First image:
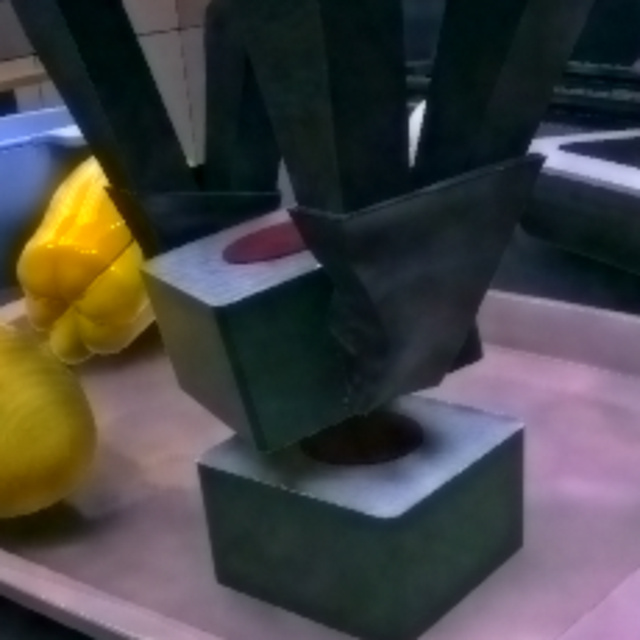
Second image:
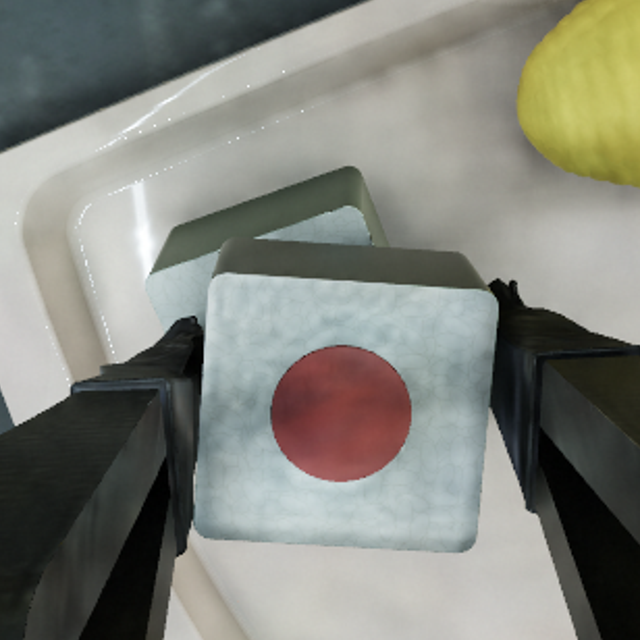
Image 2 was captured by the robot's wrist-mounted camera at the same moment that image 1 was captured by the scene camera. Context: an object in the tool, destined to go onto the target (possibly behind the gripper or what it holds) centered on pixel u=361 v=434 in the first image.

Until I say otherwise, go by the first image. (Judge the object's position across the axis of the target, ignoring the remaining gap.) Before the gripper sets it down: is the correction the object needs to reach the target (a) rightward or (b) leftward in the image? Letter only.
a
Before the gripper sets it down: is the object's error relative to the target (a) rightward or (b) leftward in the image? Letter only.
b
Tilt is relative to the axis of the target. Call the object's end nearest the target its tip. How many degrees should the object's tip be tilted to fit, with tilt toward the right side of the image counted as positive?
-9°
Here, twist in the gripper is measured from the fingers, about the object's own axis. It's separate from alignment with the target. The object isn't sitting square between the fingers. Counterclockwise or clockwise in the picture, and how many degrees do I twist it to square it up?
Counterclockwise, 7°
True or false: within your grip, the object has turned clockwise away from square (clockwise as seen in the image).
True
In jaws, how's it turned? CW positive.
+7°
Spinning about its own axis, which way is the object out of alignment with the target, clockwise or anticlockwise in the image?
It's out clockwise.
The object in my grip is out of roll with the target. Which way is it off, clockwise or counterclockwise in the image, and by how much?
Clockwise, by 25°.
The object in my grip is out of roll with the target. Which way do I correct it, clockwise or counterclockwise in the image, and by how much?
Counterclockwise, by 25°.
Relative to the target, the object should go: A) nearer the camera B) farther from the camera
A
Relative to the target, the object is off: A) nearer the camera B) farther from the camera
B
